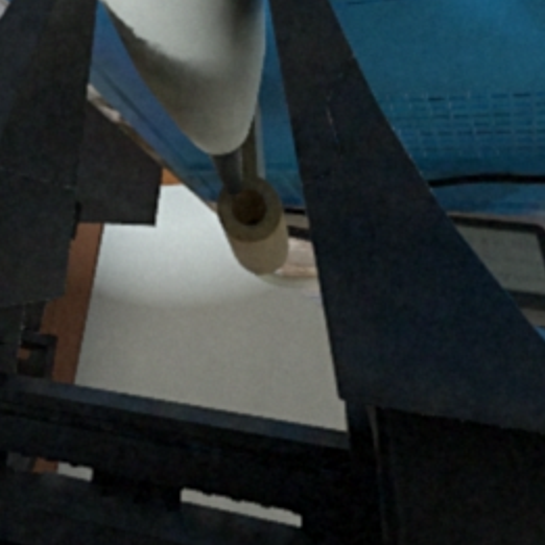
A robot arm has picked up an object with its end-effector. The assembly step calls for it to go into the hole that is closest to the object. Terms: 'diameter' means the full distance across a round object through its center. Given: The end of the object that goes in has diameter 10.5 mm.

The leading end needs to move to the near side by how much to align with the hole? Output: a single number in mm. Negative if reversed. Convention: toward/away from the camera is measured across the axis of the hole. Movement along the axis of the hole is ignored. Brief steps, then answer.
Leading end at [233, 185], hole at [248, 207]
Gap along the axis ≈ 2.1 mm
Pushed straight in, it lands at [234, 187]
Its miss has a component of 22.7 px to the far side
Scale that way ≈ 3.22 px/mm
Offset = 22.7 / 3.22 = 7.0 mm
=> 7.0
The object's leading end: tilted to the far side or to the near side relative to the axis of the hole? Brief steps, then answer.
If it were straight, the object would be seen about 21° from end-on
It's seen about 23° from end-on
Its tail end leans 23 - 21 = 2° to the far side, so its leading end points to the near side
=> Near side
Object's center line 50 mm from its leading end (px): [213, 108]
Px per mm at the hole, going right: 3.1
